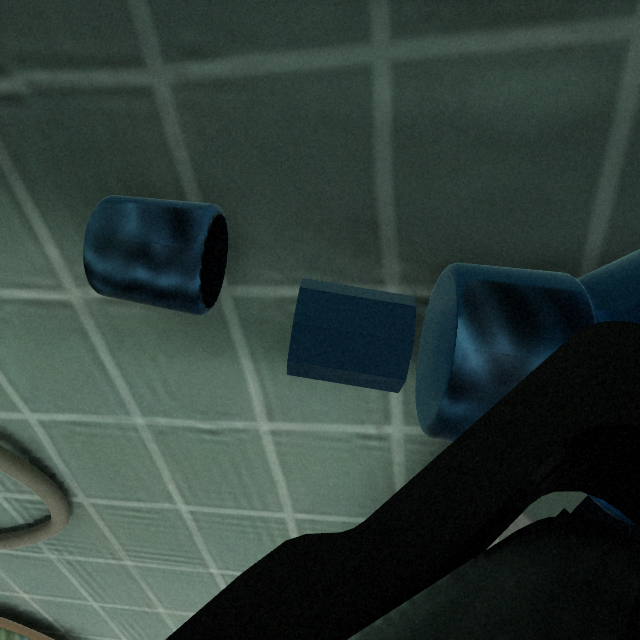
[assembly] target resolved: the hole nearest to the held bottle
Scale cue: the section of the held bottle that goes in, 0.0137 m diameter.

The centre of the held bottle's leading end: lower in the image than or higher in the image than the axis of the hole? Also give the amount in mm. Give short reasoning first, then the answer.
Leading end at (294, 326), hole at (215, 261)
Gap along the axis ≈ 16.1 mm
Pushed straight in, it lands at (189, 310)
Its miss has a component of 51.3 px toward the bottom of the picture
Scale that way ≈ 6.22 px/mm
Offset = 51.3 / 6.22 = 8.2 mm
Answer: 8.2 mm lower
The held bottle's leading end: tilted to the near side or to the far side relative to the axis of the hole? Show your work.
Leading end at (294, 326)
30 mm back along its center line: (492, 357)
If it were straight, that would be at (495, 356)
The difference has a component of 2.9 px to the far side
At about 1.89 px/mm, that's 2.9 / 1.89 = 1.5 mm
Its rear end leans asin(1.5 / 30) = 3° that way, so its leading end points to the near side
Answer: near side
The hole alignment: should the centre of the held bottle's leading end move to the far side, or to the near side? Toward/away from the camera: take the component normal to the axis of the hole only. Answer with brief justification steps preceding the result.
Leading end at (294, 326), hole at (215, 261)
Gap along the axis ≈ 16.1 mm
Pushed straight in, it lands at (189, 310)
Its miss has a component of 18.1 px to the near side
Scale that way ≈ 1.7 px/mm
Offset = 18.1 / 1.7 = 10.6 mm
Answer: far side
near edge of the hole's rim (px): (202, 257)
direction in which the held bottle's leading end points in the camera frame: [-0.99, -0.16, 0.00]
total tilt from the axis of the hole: 3°
